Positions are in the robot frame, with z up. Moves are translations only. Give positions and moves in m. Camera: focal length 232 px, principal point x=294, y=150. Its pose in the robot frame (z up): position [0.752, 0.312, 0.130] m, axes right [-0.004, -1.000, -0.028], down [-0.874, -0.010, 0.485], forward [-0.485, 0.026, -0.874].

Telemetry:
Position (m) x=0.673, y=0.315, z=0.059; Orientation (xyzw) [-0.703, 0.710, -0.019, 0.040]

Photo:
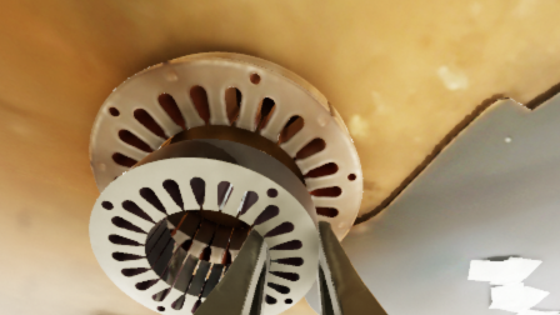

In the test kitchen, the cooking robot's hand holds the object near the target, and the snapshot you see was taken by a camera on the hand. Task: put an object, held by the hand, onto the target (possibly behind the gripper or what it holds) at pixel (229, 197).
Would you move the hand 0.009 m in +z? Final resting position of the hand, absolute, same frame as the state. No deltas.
x=0.673, y=0.315, z=0.068
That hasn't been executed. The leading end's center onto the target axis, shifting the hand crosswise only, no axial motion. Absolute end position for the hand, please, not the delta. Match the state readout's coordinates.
x=0.679, y=0.314, z=0.059
